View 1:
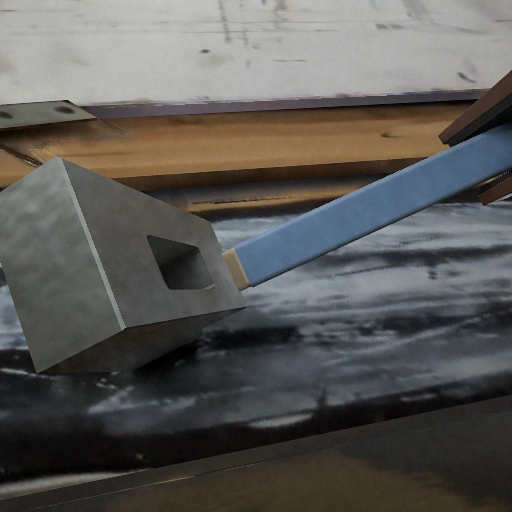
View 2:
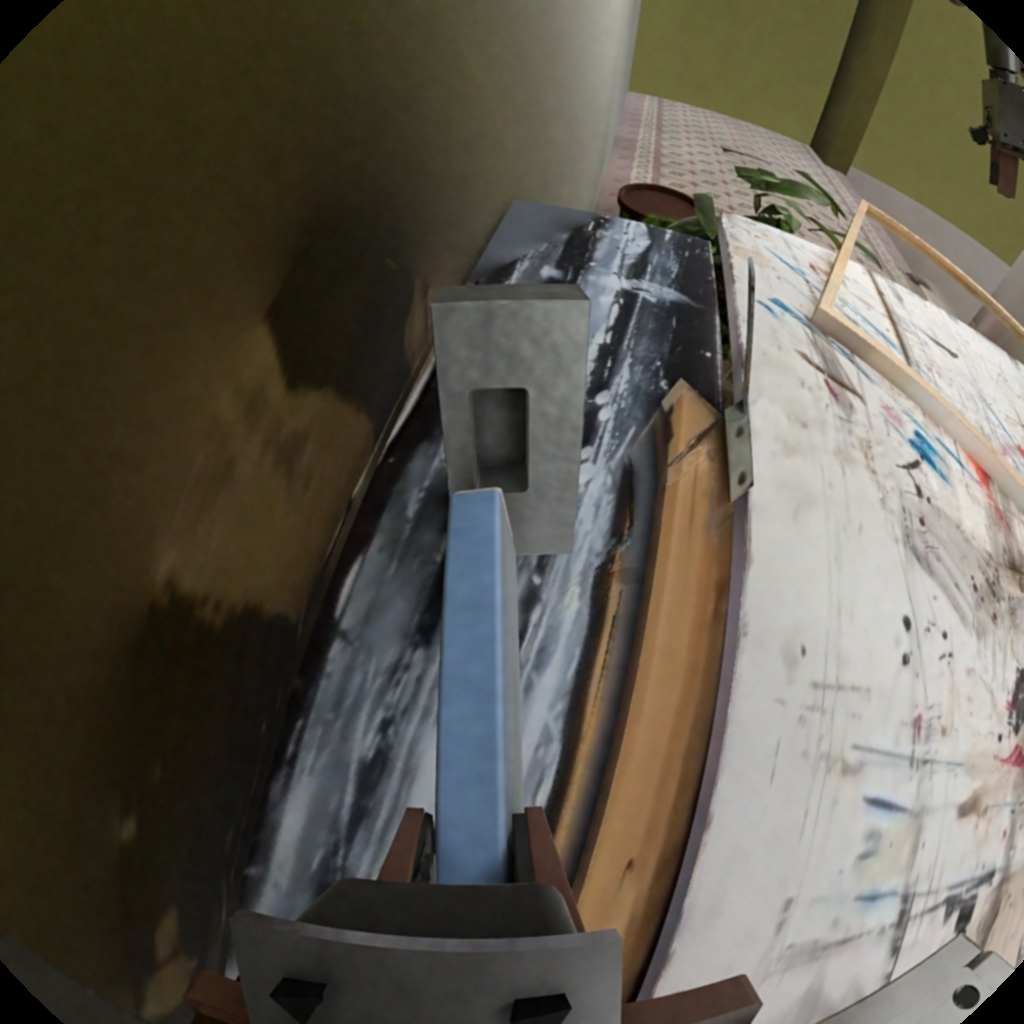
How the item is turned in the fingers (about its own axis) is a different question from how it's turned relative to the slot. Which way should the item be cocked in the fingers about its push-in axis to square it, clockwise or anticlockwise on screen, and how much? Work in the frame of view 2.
clockwise, 9°
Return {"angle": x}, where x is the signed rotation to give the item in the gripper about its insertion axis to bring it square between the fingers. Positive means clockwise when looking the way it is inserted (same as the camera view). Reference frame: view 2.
{"angle": 9}
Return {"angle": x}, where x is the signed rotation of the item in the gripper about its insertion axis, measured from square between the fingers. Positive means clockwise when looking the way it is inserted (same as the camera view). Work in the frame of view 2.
{"angle": -9}
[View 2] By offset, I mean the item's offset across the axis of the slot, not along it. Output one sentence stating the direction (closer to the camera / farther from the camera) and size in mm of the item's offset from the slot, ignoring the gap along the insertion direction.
The item is 24.3 mm farther from the camera.
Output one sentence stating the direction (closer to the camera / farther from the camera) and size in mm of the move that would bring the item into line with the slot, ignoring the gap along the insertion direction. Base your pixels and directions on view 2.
Move it 24.3 mm closer to the camera.
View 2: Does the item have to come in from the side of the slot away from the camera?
Yes
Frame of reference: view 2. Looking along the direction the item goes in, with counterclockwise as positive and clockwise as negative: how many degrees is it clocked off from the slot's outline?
7°
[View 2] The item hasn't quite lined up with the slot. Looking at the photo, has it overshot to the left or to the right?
It has overshot to the left.
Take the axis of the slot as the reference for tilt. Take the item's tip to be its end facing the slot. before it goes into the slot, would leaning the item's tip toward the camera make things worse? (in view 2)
yes
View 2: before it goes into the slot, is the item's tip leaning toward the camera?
yes
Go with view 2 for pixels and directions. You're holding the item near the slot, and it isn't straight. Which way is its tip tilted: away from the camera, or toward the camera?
toward
